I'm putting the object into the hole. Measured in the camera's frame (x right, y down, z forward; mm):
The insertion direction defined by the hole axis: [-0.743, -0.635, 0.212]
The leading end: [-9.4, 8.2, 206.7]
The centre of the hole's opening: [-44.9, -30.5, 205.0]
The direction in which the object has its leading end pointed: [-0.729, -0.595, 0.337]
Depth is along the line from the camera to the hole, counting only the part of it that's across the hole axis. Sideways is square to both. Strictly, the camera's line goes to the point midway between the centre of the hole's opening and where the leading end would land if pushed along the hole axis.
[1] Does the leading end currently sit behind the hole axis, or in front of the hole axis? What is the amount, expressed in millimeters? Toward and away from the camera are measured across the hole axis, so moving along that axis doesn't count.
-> Behind, 13.1 mm
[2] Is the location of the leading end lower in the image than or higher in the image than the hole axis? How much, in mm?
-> Lower, 5.8 mm
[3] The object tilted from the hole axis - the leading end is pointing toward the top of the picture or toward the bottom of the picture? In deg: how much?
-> Down, 1°
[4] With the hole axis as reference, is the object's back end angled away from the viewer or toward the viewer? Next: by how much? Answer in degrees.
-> Toward, 8°
